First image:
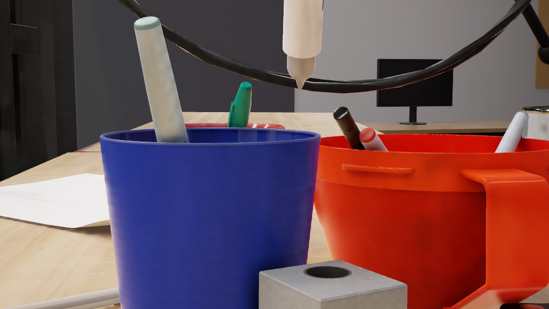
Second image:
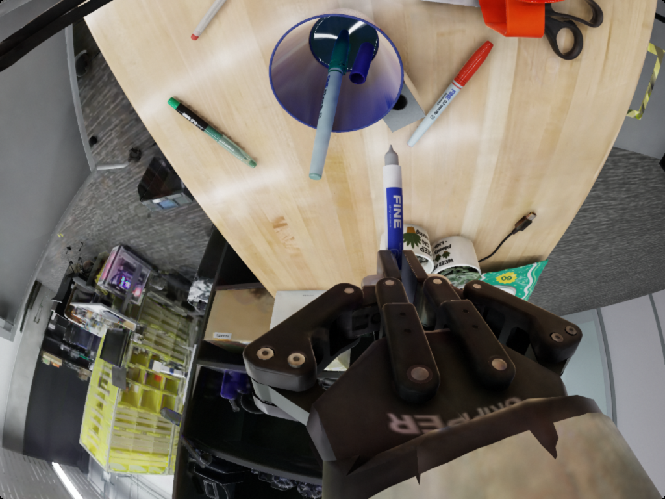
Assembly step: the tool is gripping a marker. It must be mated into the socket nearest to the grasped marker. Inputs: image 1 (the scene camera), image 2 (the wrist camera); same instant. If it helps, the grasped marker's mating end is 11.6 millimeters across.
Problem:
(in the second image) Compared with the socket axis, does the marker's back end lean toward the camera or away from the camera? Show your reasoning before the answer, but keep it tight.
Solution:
If it were straight, the marker would be seen about 35° from end-on
It's seen about 69° from end-on
Its back end leans 69 - 35 = 34° away from the camera, so its leading end points toward the camera
=> away
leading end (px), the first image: [300, 89]
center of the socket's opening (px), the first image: [327, 272]
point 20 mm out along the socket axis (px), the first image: [328, 211]
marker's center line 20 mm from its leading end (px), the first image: [302, 33]
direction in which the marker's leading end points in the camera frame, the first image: [-0.01, 0.77, 0.64]
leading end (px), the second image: [390, 144]
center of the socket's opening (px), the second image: [397, 102]
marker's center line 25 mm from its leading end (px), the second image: [392, 183]
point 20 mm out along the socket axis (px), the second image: [400, 114]
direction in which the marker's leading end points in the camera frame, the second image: [0.00, -1.00, 0.00]
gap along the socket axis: 58.9 mm
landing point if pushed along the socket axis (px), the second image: [385, 102]
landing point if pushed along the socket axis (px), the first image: [298, 272]
